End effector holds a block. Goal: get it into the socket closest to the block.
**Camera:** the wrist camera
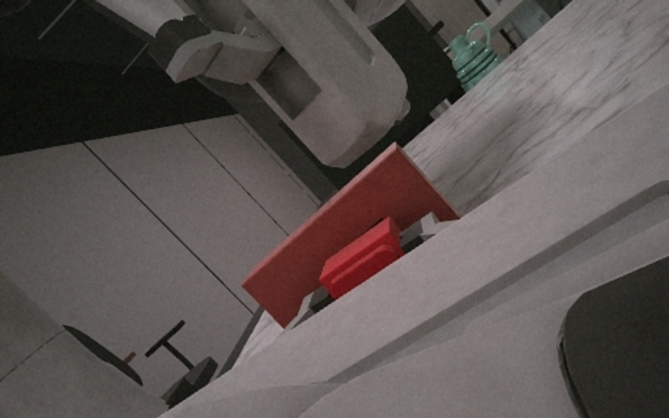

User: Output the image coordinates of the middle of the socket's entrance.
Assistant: x=378, y=272

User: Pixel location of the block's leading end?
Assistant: x=381, y=269

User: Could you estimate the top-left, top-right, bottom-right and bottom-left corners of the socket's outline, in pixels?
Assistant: x=322, y=268, x=382, y=217, x=436, y=276, x=375, y=323

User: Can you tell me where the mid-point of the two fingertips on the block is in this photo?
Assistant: x=379, y=268

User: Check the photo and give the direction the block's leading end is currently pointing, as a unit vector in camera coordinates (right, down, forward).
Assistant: [0.12, -0.26, 0.96]

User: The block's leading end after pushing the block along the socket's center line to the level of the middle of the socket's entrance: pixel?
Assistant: x=381, y=268

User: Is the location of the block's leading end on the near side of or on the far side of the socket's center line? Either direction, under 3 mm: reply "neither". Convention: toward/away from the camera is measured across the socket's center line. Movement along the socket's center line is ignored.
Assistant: neither

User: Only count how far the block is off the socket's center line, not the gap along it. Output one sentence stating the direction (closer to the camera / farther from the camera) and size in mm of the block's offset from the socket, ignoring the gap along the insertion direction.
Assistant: The block is 1.6 mm closer to the camera.

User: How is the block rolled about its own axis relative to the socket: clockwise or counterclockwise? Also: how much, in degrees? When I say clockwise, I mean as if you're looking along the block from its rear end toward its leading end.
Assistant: clockwise, 5 degrees

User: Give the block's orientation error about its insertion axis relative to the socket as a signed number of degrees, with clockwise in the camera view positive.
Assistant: 5°

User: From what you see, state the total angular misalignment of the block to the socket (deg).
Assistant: 1 degree
